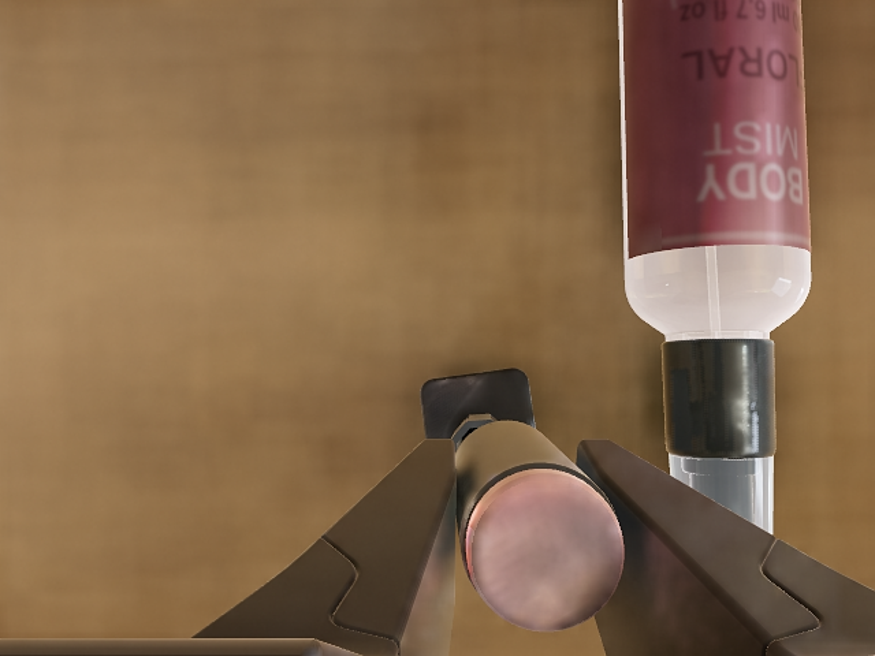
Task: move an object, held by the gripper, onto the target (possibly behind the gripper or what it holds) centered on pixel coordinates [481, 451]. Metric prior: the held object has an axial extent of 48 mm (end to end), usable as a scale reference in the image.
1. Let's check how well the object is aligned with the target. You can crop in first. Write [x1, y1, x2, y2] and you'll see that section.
[400, 400, 590, 590]
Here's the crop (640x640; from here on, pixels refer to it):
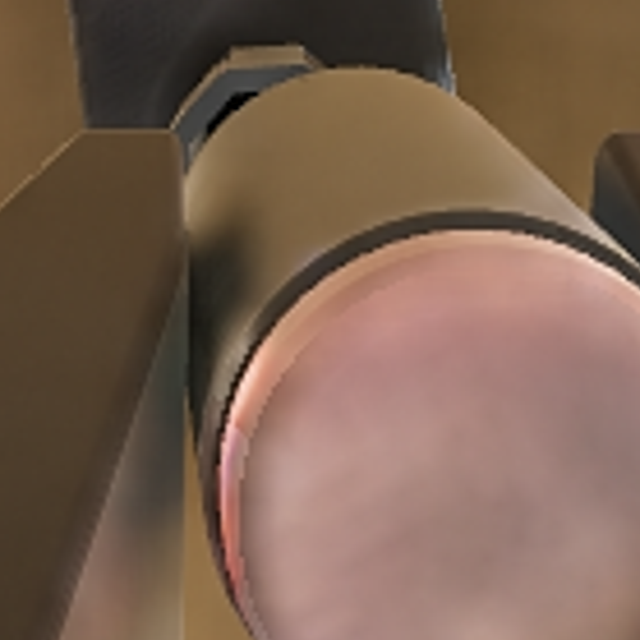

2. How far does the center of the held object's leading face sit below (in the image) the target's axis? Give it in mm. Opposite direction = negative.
1.4

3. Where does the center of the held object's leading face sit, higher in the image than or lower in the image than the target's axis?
Lower

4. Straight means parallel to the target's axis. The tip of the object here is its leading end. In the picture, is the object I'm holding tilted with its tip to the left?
Yes

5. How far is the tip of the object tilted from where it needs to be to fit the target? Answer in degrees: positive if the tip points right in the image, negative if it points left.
-3°

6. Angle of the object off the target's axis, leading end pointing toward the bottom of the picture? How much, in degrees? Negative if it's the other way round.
-3

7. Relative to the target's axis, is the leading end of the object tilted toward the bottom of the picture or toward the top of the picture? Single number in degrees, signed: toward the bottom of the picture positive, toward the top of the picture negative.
-3

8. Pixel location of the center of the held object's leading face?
(356, 254)

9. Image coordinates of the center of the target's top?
(273, 173)

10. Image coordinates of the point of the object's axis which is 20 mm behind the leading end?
(399, 338)

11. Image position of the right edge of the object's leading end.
(543, 253)

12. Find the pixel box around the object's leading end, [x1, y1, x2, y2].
[169, 67, 542, 441]

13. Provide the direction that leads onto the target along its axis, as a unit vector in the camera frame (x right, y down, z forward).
[0.05, 0.08, 1.00]

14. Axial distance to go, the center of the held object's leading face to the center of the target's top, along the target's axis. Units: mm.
Hard to tell when looking along the axis: probably 26 to 43 mm. A look from the side would settle it.

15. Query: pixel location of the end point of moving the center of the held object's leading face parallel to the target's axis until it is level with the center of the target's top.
(337, 198)

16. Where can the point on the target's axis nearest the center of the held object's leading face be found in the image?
(276, 222)
